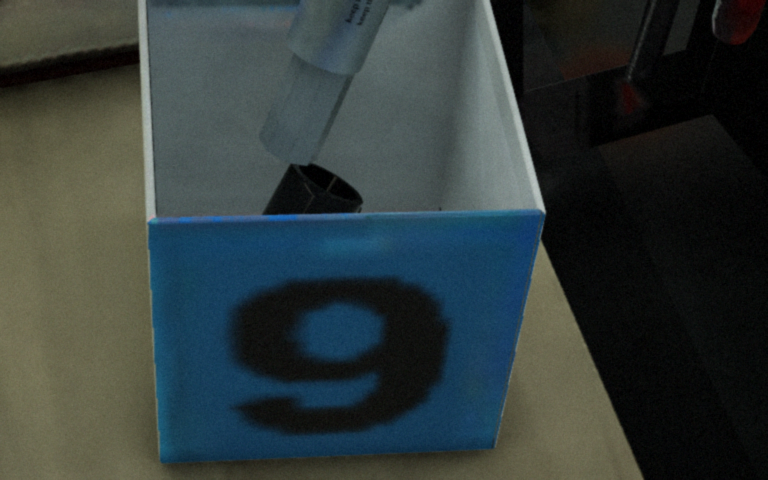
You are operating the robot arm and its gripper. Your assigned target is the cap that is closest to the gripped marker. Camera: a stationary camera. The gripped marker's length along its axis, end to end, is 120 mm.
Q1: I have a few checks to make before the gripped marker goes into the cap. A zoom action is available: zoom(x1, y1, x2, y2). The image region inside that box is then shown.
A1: zoom(140, 10, 460, 330)
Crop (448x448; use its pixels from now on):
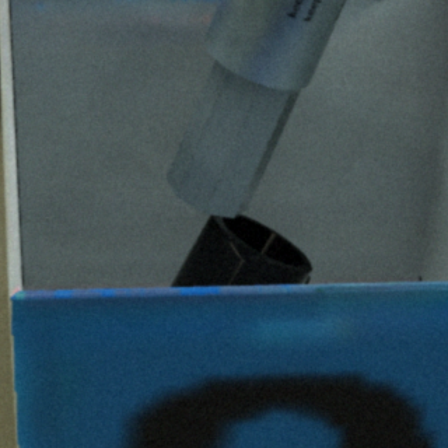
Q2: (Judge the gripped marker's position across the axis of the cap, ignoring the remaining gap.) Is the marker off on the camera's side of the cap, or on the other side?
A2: the camera's side
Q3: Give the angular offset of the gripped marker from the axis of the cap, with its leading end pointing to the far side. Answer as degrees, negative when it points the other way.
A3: 13
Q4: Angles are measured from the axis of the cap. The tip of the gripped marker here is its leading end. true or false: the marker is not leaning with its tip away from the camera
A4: false
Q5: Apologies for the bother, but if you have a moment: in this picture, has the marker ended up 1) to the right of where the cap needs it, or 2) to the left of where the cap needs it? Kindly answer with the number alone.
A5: 2
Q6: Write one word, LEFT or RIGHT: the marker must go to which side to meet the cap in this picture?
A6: RIGHT
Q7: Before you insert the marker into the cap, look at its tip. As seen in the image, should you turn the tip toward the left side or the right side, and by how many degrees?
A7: The left side, 6 degrees
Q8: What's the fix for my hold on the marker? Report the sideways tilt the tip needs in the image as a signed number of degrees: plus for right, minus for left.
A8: -6°
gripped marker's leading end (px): [207, 193]
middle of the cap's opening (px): [262, 240]
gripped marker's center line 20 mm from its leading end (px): [245, 103]
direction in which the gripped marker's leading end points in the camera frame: [-0.38, 0.79, 0.48]
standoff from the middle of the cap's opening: 5 mm
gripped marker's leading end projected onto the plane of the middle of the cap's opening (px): [195, 213]
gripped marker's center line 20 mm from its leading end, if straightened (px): [259, 102]
